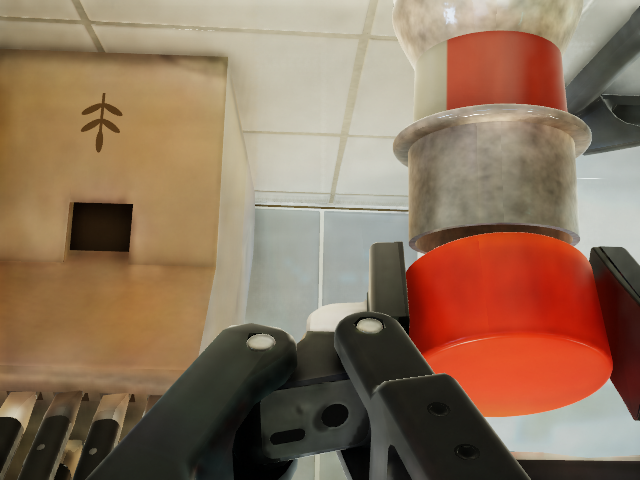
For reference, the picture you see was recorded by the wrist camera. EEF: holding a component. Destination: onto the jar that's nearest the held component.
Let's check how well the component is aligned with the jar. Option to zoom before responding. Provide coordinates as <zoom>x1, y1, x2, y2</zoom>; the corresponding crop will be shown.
<zoom>340, 180, 640, 480</zoom>
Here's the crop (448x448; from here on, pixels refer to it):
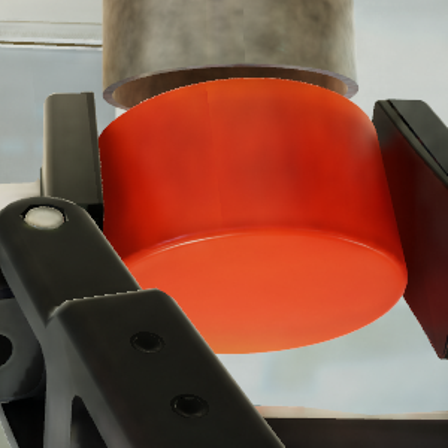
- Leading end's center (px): x=229, y=156
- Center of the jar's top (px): x=227, y=94
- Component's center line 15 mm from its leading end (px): x=241, y=245
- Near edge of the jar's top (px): x=226, y=63
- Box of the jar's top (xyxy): [102, 63, 358, 119]
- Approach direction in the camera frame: [0.02, -0.97, 0.23]
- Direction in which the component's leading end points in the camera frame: [0.02, -0.82, 0.57]
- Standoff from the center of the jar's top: 9 mm
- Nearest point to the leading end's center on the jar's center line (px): x=229, y=153
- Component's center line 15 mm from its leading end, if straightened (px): x=232, y=256
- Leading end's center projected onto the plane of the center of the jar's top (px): x=228, y=99

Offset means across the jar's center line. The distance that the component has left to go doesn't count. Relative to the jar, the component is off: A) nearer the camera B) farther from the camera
B

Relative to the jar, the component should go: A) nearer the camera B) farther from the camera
A

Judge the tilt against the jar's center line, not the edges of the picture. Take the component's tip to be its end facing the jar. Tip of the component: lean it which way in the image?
Right

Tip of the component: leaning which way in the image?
Left

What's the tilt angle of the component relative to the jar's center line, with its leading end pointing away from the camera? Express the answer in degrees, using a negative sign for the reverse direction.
21
